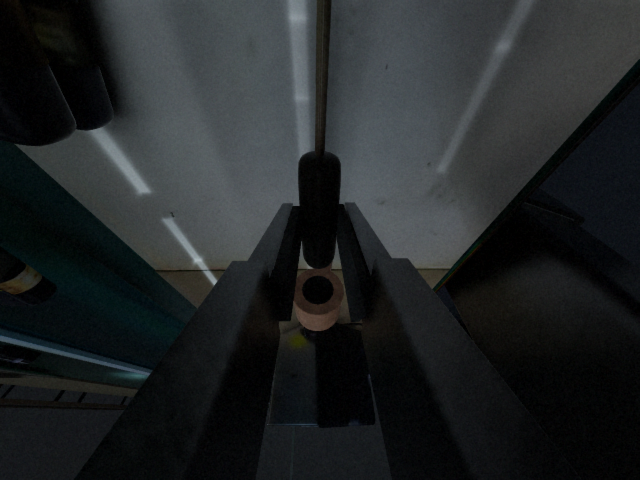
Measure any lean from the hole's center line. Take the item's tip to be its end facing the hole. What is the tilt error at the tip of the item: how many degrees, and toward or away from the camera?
1.7° away from the camera
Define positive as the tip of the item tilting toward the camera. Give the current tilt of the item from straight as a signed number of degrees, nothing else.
-1.7
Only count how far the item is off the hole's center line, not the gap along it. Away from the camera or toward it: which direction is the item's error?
Toward the camera.
